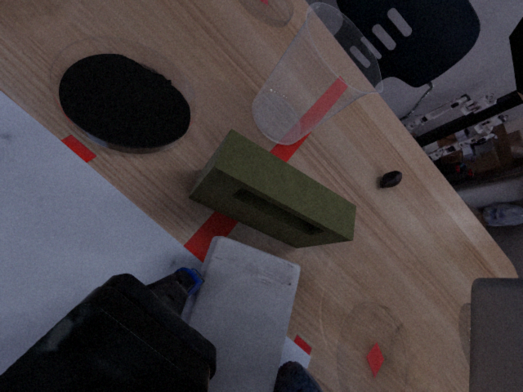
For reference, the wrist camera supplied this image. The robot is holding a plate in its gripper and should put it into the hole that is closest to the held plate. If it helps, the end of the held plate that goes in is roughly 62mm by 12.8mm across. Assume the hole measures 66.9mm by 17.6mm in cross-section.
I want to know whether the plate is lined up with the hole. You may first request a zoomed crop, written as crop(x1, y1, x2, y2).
crop(100, 72, 420, 392)
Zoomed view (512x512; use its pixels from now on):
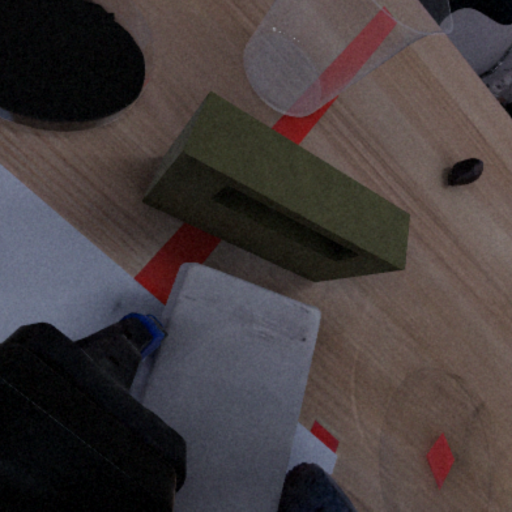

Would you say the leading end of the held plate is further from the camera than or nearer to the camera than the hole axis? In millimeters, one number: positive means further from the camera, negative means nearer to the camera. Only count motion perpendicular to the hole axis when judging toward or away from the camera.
7.4

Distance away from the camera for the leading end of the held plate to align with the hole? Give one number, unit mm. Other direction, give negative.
-7.4

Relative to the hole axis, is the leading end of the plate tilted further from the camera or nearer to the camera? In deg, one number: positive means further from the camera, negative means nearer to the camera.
-6

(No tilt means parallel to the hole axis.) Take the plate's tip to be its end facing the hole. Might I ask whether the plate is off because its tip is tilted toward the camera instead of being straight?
Yes

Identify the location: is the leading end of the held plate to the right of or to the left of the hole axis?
left
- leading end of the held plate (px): (256, 285)
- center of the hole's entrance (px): (287, 227)
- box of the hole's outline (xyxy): [209, 185, 361, 261]
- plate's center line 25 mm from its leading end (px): (237, 349)
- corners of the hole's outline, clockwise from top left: (209, 198), (227, 185), (361, 255), (334, 261)
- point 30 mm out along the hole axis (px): (269, 298)
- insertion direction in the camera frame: [0.27, -0.85, 0.45]
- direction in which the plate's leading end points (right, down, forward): [0.29, -0.89, 0.35]
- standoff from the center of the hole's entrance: 25.1 mm
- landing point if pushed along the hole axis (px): (271, 230)
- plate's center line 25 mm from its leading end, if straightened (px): (238, 349)
